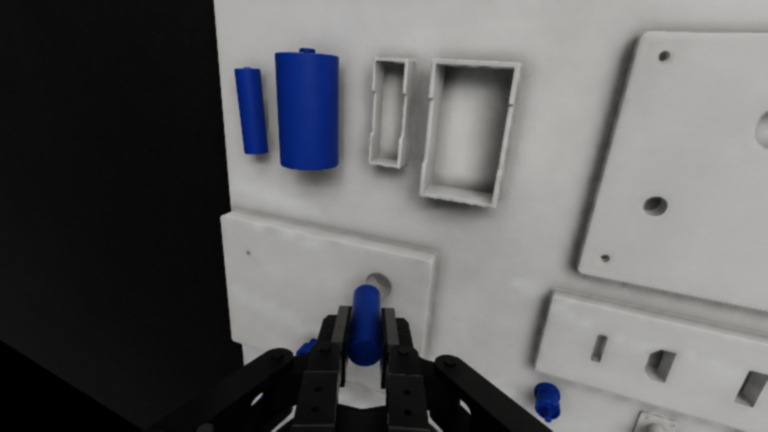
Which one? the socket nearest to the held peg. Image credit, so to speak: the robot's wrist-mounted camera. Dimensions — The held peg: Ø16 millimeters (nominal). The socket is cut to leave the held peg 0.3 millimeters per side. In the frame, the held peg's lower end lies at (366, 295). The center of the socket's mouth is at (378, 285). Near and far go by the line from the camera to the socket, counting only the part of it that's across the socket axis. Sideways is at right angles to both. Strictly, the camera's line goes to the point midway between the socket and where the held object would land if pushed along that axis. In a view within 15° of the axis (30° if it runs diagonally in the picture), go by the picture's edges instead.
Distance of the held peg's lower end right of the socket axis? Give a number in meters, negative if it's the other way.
-0.0016

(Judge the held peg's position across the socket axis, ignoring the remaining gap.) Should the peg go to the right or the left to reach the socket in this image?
The right

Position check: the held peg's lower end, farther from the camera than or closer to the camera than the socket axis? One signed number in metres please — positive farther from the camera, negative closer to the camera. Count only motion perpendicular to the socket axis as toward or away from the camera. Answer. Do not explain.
0.0052
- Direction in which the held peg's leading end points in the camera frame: [-0.03, -0.36, 0.93]
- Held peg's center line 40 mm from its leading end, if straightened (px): (335, 334)
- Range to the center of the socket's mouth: 23.1 cm
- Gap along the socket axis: 0.0080 m

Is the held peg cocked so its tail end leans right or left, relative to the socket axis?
Right

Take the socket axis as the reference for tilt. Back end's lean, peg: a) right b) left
a
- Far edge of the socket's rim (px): (371, 294)
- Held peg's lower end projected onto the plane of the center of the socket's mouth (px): (371, 289)
